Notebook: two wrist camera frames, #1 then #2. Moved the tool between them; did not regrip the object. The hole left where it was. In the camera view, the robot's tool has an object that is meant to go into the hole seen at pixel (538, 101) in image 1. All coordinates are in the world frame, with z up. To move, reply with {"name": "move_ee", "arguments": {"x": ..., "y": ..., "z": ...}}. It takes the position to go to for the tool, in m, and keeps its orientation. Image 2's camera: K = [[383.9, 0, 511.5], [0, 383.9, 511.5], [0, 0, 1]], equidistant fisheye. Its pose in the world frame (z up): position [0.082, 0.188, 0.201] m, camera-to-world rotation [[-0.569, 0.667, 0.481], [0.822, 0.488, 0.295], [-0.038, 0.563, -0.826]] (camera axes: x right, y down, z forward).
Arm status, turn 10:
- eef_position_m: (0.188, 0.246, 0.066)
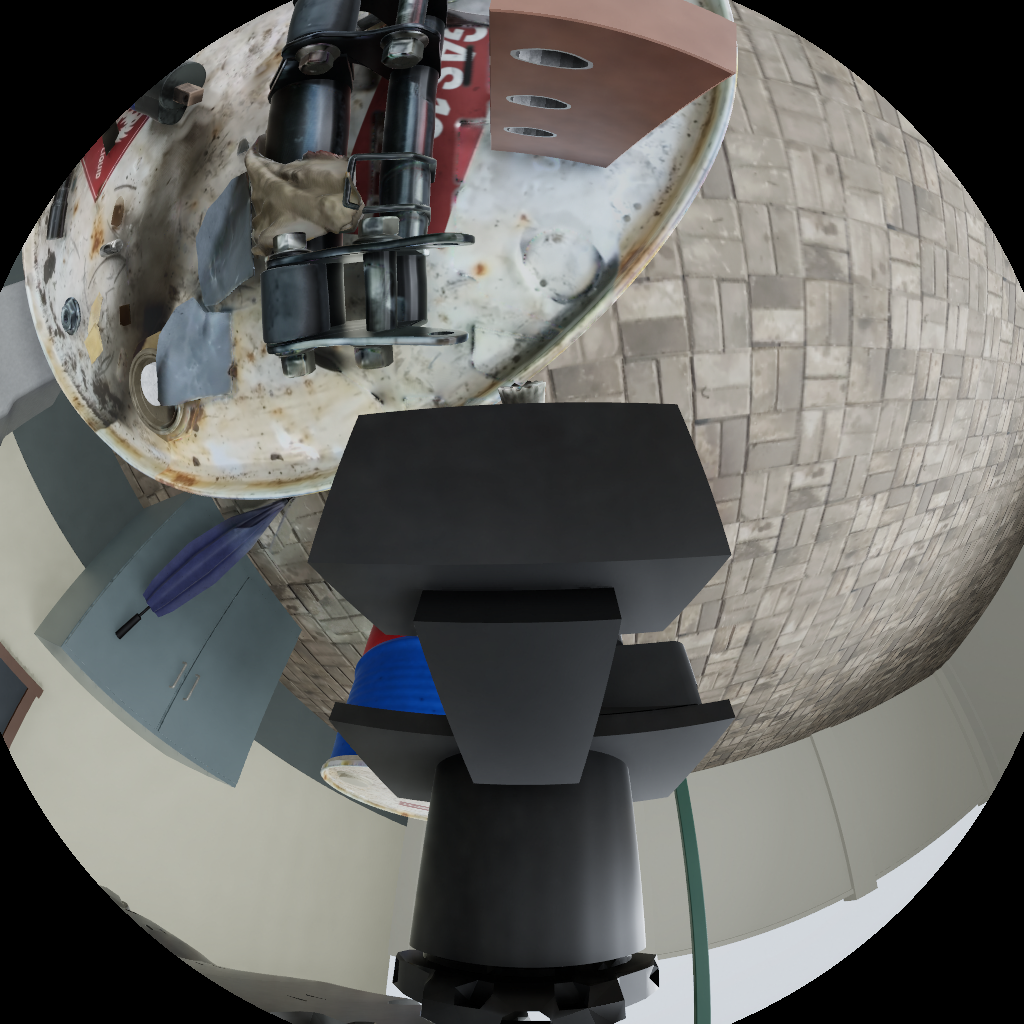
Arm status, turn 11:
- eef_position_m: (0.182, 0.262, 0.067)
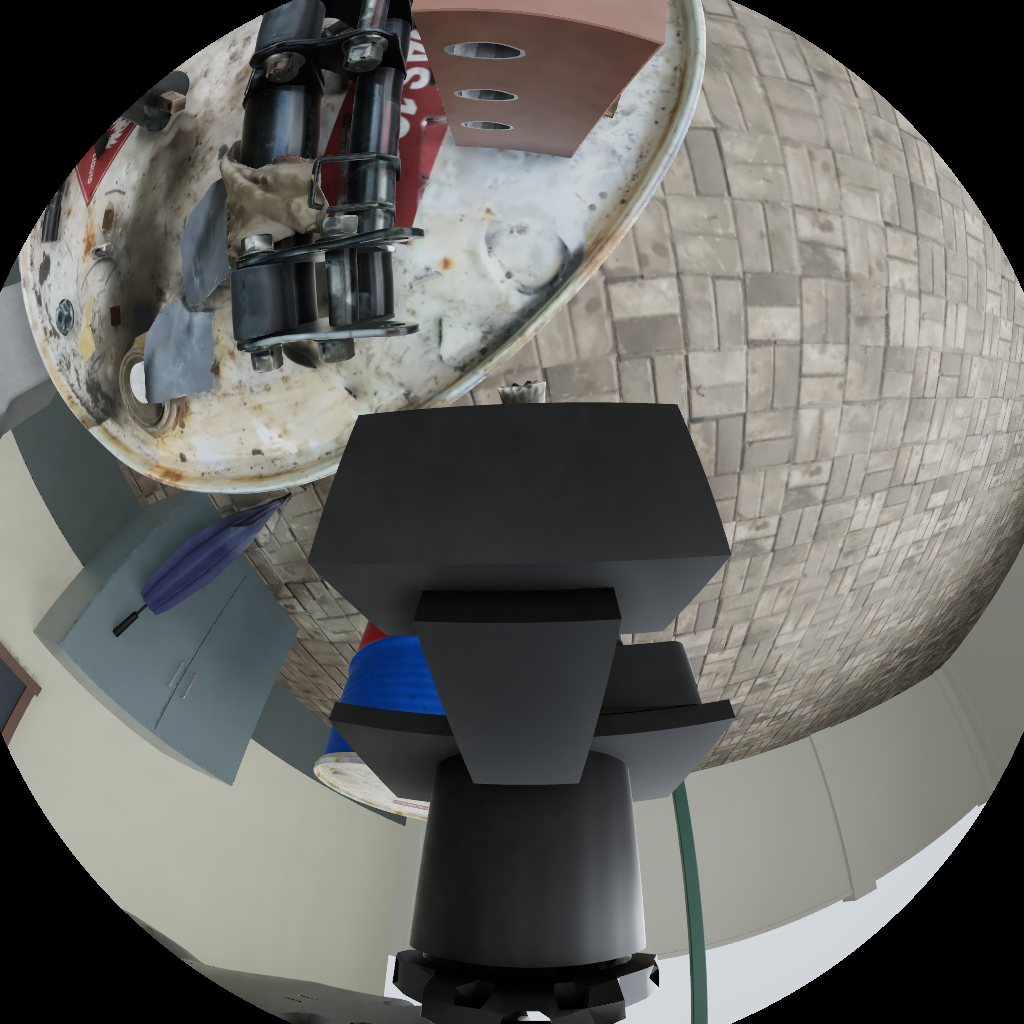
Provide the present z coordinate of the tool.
0.067
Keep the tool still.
{"name": "move_ee", "arguments": {"x": 0.182, "y": 0.262, "z": 0.067}}
